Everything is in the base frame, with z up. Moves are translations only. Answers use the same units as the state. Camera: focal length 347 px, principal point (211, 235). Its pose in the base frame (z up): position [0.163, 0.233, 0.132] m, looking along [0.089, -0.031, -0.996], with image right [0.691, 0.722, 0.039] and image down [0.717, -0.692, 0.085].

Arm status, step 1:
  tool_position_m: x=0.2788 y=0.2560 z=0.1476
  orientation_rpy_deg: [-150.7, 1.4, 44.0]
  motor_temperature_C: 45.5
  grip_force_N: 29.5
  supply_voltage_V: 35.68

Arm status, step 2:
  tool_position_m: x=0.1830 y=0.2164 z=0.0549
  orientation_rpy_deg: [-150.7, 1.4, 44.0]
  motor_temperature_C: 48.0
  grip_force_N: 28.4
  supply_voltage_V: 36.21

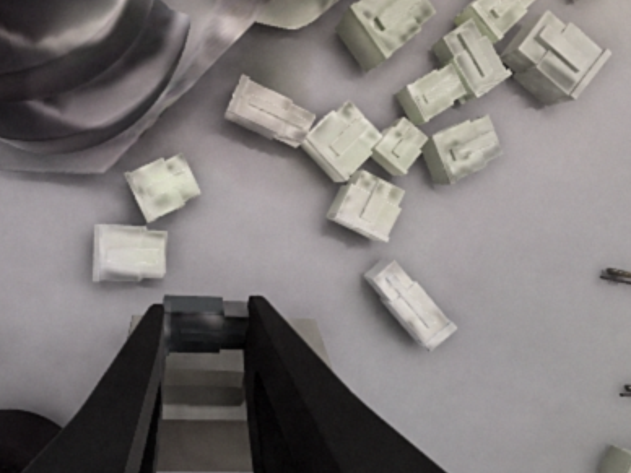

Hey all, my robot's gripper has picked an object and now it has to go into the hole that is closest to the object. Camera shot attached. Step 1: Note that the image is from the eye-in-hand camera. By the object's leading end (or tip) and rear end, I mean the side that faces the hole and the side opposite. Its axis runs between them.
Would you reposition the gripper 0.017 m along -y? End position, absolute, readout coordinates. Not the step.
x=0.1830 y=0.1994 z=0.0549
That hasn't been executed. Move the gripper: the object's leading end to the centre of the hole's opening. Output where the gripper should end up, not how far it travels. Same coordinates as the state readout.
x=0.1927 y=0.2066 z=0.0475
